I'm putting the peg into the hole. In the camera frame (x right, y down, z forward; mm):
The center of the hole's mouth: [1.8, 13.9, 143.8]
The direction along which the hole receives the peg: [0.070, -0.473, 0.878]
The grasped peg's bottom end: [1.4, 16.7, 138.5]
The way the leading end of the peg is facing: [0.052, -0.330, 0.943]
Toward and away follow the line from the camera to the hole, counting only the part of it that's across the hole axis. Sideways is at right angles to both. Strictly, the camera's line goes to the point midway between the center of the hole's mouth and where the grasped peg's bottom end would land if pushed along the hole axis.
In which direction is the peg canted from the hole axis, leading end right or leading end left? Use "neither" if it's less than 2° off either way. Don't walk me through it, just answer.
neither
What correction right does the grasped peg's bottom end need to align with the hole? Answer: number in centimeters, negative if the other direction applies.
0.00
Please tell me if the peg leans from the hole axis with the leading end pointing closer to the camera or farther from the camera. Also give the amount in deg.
9° farther
